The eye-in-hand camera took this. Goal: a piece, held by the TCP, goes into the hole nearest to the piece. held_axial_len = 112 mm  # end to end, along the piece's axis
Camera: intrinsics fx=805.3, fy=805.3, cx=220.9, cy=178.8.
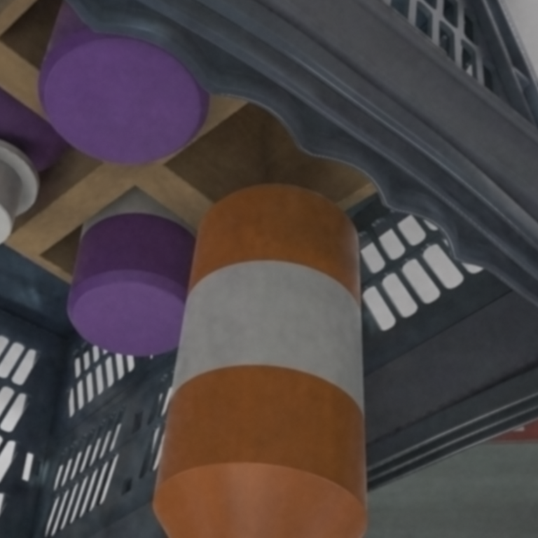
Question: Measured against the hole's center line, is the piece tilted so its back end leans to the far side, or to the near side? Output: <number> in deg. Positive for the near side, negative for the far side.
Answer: -1

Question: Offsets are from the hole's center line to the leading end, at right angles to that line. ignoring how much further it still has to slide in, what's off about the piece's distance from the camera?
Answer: it's too close

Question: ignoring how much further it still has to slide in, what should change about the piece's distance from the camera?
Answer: make it farther

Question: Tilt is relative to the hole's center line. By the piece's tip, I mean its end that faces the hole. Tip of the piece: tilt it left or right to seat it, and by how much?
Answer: Left by 4°

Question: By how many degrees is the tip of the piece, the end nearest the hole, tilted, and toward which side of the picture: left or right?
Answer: 4° to the right

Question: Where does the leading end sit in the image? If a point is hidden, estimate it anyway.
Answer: (277, 235)

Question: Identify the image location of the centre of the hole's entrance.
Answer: (276, 167)

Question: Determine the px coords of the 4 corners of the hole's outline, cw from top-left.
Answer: (162, 163), (285, 73), (390, 172), (268, 245)

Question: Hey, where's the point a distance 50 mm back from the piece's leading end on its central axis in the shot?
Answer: (265, 412)

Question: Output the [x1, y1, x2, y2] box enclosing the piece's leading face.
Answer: [203, 180, 354, 284]

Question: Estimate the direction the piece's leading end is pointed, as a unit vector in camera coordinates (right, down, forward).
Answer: [0.10, -0.68, 0.73]

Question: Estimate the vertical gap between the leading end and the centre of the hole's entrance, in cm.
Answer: 3.3 cm

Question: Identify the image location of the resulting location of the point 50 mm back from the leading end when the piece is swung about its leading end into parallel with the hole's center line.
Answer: (283, 411)

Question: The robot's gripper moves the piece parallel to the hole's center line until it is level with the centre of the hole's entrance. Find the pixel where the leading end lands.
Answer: (275, 149)
